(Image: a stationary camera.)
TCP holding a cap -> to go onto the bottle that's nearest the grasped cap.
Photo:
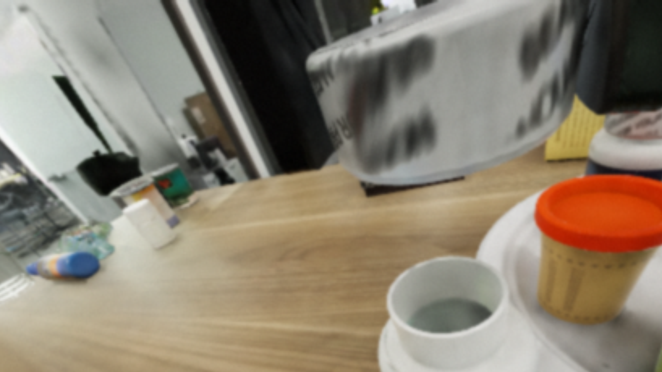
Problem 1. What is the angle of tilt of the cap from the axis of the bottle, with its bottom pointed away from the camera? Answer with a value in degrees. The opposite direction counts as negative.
+2
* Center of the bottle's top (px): (444, 291)
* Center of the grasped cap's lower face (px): (443, 136)
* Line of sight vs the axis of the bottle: 48°

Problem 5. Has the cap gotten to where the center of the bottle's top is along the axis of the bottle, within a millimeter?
No
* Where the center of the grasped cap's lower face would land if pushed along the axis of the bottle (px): (460, 291)
